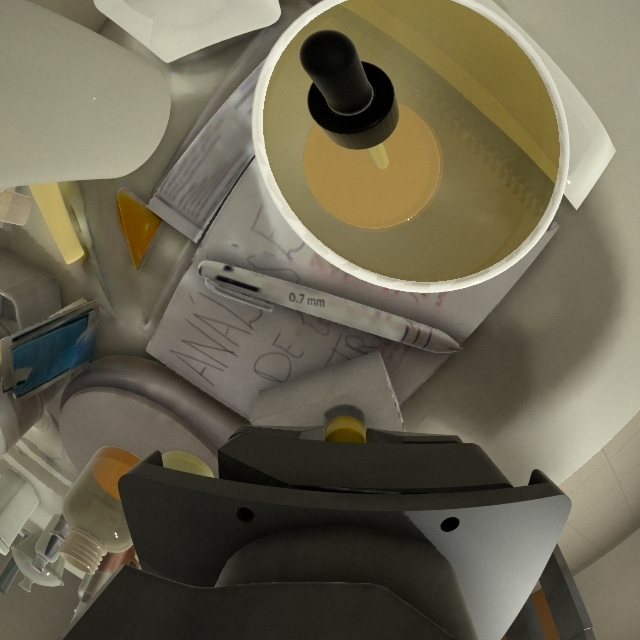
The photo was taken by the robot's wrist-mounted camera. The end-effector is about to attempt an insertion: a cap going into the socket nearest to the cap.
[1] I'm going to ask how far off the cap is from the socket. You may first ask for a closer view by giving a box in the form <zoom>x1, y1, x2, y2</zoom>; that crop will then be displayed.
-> <zoom>290, 380, 390, 480</zoom>
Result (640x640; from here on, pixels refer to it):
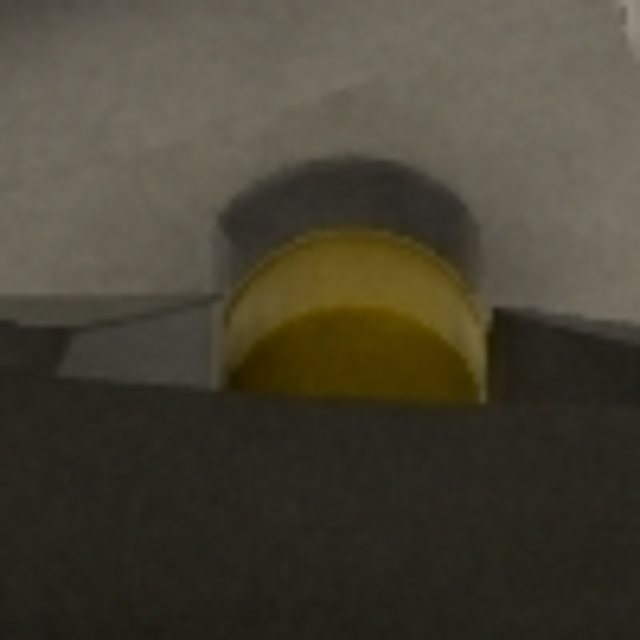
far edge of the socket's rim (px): x=348, y=369

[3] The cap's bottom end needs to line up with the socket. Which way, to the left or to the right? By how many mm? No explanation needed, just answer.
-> 0.3 mm left

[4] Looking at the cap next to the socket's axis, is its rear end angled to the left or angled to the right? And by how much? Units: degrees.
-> 1° left
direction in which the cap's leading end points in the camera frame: [0.07, 0.05, 1.00]
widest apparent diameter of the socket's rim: 283 px
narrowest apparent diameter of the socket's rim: 212 px

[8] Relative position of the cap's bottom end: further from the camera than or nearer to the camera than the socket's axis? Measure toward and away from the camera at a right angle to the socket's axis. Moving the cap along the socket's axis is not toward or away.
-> further

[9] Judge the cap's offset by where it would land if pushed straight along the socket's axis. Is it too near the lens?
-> No
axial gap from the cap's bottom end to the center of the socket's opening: 7.2 mm
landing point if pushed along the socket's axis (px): x=349, y=299

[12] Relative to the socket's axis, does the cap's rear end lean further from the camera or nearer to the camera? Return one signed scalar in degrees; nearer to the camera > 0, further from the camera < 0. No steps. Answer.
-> 26
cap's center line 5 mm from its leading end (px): x=351, y=376
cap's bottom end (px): x=351, y=357
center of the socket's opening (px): x=344, y=267
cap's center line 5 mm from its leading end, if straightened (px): x=353, y=400
